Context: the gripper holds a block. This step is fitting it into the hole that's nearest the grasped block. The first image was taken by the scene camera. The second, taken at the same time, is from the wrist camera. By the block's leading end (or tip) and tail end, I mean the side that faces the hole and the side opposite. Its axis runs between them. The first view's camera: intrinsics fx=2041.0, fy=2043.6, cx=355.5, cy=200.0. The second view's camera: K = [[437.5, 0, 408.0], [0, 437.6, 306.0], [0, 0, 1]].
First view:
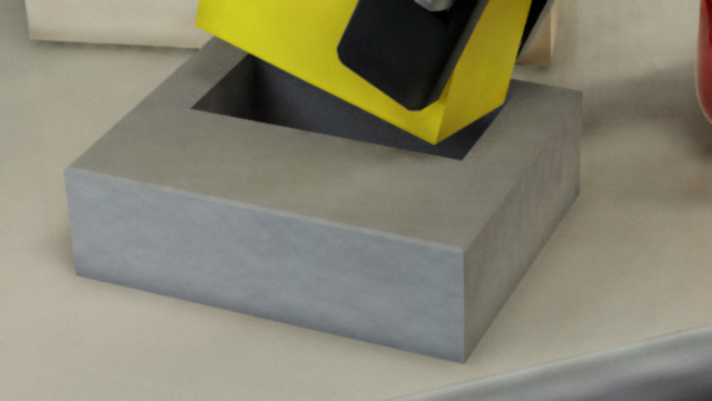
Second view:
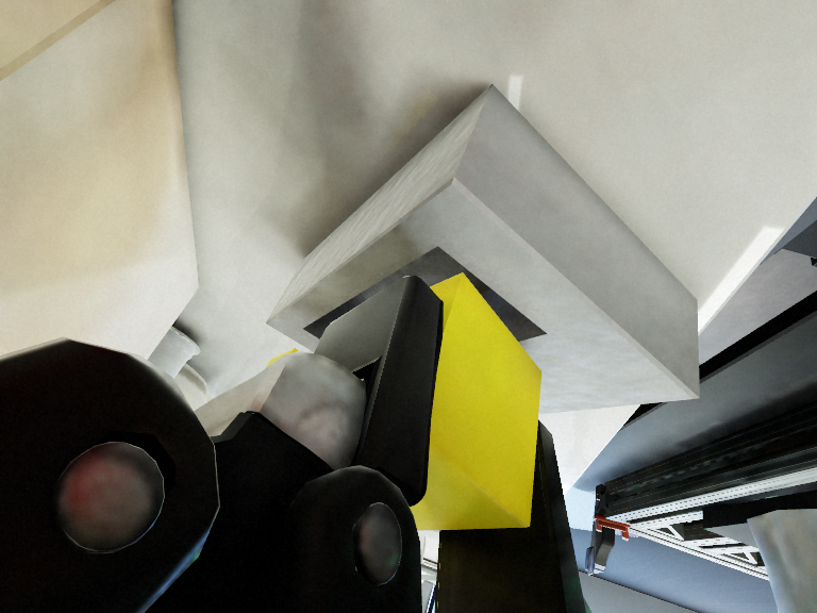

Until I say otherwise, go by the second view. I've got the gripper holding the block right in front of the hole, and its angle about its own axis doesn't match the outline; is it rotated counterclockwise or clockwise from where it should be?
It's rotated 9° clockwise from where it should be.

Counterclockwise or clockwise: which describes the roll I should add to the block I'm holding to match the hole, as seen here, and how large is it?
Counterclockwise, 9°.

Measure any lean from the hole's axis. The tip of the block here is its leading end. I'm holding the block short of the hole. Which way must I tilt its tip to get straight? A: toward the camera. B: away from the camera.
A

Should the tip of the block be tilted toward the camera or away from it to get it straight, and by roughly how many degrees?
Toward the camera, 14°

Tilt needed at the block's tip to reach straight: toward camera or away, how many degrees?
Toward, 14°
